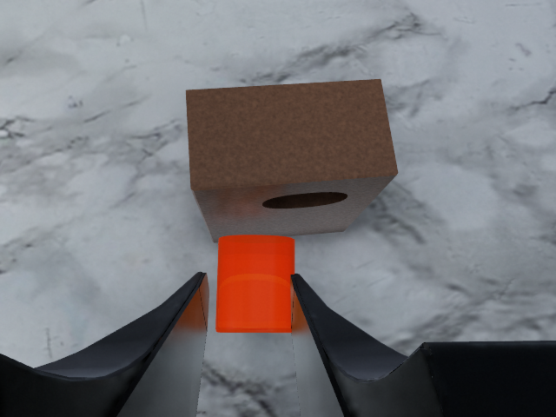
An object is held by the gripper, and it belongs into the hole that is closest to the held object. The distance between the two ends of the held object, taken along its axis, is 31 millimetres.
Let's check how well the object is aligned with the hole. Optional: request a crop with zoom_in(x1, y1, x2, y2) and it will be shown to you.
zoom_in(80, 87, 410, 417)
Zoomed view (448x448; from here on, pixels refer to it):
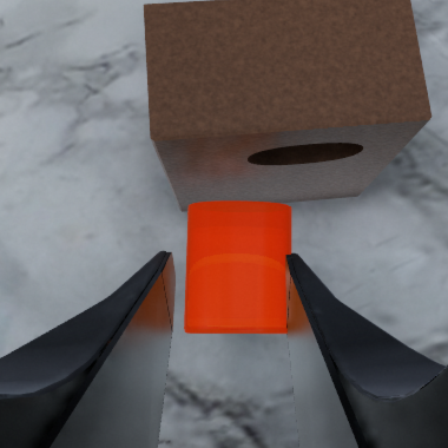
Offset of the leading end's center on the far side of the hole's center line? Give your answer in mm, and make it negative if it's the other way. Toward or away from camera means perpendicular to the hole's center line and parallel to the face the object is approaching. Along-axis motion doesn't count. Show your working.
Leading end at [240, 206], hole at [305, 154]
Gap along the axis ≈ 8.5 mm
Pushed straight in, it lands at [237, 174]
Its miss has a component of 12.4 px away from the camera
Scale that way ≈ 1.06 px/mm
Offset = 12.4 / 1.06 = 11.7 mm
Answer: 11.7
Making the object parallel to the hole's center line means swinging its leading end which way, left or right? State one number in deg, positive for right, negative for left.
-6
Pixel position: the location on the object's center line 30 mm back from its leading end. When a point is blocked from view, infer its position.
[237, 329]
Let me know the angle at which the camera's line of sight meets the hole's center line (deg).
74°
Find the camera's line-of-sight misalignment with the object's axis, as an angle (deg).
78°
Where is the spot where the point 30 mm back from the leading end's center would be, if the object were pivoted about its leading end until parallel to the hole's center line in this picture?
[251, 328]
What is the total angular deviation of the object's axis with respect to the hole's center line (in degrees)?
6°
